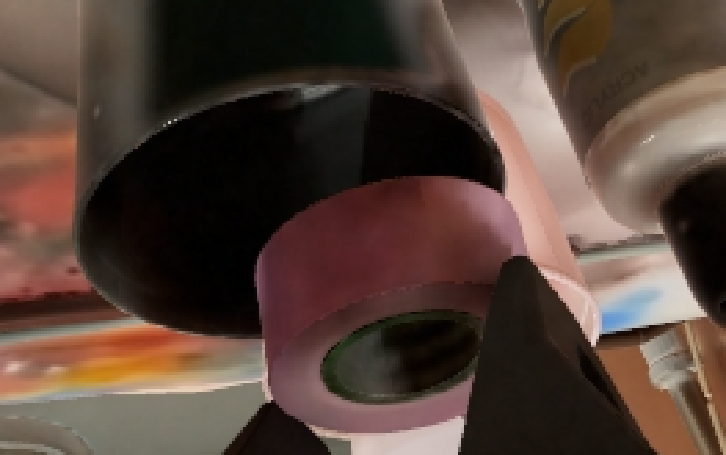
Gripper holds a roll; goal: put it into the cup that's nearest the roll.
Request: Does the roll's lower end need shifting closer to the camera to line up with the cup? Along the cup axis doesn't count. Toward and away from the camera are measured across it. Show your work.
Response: Leading end at x=389, y=258, cup at x=295, y=227
Gap along the axis ≈ 1.4 mm
Pushed straight in, it lands at x=387, y=251
Its miss has a component of 42.5 px farther from the camera
Scale that way ≈ 3.59 px/mm
Offset = 42.5 / 3.59 = 11.8 mm
=> yes
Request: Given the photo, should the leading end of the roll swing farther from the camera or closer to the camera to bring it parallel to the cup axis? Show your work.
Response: Leading end at x=389, y=258
10 mm back along its center line: x=402, y=313
If it were straight, that would be at x=402, y=314
The difference has a component of 1.1 px closer to the camera
At about 3.29 px/mm, that's 1.1 / 3.29 = 0.3 mm
Its rear end leans asin(0.3 / 10) = 2° that way, so its leading end points farther from the camera
=> closer
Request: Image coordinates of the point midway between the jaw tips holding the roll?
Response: x=412, y=359
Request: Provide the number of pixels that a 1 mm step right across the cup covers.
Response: 6.7
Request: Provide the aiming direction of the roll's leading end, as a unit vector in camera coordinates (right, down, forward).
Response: [-0.17, -0.71, 0.68]
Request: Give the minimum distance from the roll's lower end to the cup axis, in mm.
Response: 17.7 mm
